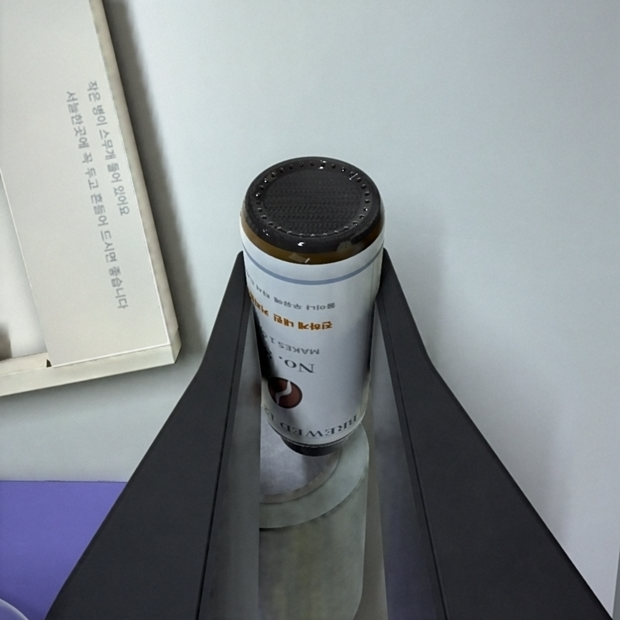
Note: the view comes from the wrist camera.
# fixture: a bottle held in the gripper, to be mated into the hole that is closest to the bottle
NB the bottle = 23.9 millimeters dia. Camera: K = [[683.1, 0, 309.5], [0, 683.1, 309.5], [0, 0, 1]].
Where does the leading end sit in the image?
[314, 423]
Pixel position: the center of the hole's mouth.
[272, 446]
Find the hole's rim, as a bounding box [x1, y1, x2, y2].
[214, 405, 330, 494]
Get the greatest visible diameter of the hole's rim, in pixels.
117 px
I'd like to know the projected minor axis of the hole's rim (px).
88 px
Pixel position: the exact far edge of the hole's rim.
[271, 405]
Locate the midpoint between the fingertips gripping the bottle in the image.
[316, 270]
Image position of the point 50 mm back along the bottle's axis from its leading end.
[313, 281]
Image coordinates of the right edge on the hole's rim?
[330, 443]
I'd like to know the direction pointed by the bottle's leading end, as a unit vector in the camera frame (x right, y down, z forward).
[0.01, 0.64, 0.77]
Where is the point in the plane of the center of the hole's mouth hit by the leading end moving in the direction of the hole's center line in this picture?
[315, 457]
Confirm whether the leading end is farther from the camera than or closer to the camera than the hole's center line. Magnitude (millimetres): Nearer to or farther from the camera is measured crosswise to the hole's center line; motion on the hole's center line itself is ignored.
Closer, 4.4 mm
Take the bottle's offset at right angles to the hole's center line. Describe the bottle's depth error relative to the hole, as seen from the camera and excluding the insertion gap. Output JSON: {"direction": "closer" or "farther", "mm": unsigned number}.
{"direction": "closer", "mm": 4.4}
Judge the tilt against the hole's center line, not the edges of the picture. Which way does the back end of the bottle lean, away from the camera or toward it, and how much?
Toward the camera, 13 degrees.
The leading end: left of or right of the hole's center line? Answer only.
Right
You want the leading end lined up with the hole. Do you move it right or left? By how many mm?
Left, 10.6 mm
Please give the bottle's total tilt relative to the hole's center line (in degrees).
13°
